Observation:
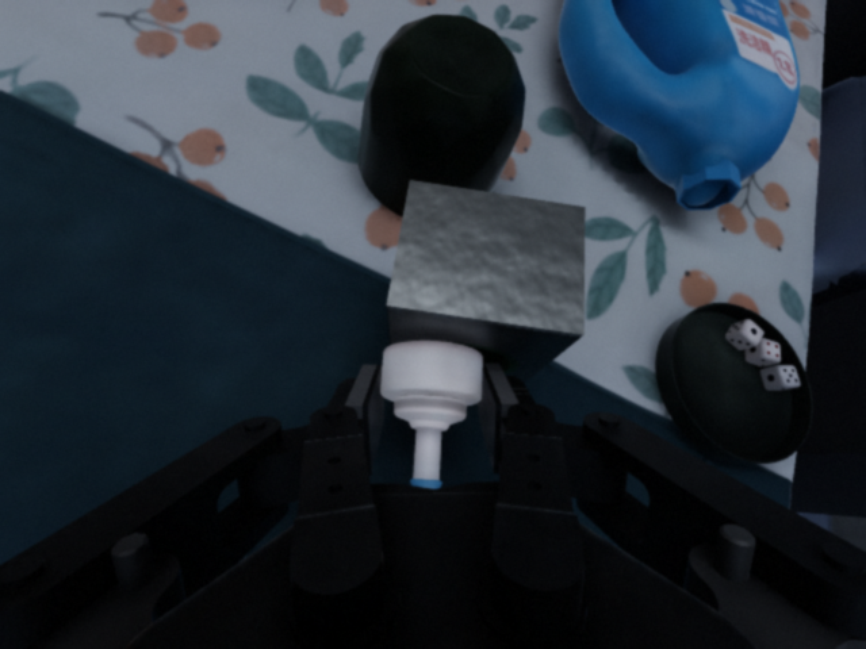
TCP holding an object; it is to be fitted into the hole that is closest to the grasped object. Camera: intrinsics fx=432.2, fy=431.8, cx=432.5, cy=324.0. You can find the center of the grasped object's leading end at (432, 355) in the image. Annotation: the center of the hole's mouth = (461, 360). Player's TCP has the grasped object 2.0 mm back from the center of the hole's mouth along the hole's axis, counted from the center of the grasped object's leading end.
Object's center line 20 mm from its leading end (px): (430, 412)
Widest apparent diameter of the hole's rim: 99 px
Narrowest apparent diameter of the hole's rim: 28 px
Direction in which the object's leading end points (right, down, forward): [0.05, -0.94, 0.34]
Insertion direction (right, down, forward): [0.13, -0.93, 0.35]
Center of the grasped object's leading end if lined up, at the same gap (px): (460, 366)
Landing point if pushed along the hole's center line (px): (433, 349)
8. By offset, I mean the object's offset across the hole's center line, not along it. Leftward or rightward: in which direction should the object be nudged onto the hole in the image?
Rightward
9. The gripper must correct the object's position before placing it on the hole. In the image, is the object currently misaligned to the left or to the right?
To the left
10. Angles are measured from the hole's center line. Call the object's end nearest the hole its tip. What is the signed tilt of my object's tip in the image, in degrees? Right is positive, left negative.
-4.8°
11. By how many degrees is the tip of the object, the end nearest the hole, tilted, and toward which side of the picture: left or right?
4.8° to the left
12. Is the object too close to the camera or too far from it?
Too close
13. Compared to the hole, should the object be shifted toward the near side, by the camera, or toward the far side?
Toward the far side, 9.3 mm.
